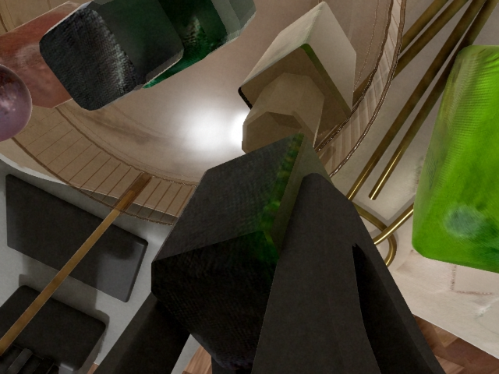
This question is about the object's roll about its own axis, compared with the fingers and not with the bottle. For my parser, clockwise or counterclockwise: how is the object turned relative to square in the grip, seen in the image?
clockwise
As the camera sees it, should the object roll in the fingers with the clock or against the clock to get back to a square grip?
against the clock
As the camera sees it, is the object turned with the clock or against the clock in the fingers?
with
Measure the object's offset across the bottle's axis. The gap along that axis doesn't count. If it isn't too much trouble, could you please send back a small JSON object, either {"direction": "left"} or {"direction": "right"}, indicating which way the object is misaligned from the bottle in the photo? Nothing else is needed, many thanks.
{"direction": "right"}
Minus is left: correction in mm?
-6.8 mm
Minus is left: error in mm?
6.8 mm
